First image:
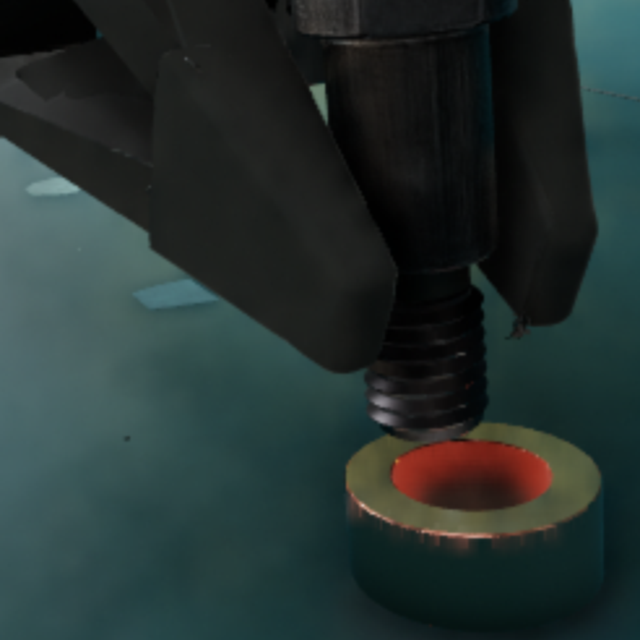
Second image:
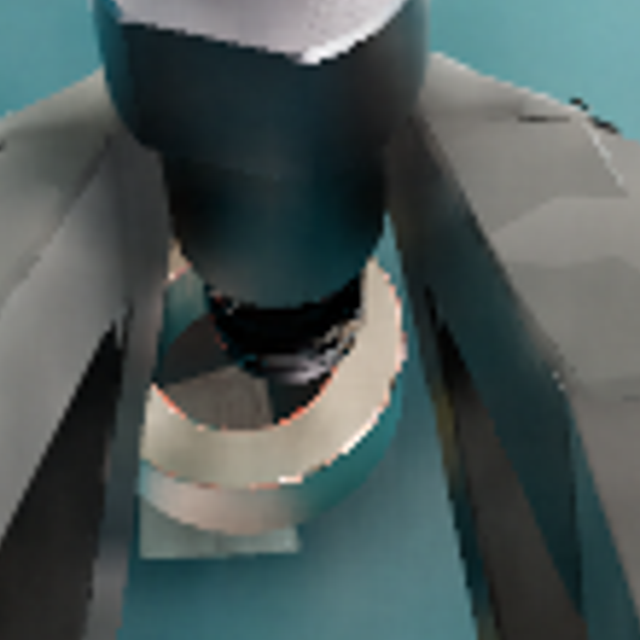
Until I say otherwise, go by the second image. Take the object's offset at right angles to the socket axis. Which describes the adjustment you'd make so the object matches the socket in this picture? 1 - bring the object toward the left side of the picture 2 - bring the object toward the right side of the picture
1
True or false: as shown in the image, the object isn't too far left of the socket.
True
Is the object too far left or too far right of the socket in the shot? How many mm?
Right, 3.7 mm
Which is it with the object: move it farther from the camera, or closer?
Move it farther from the camera, 1.8 mm.
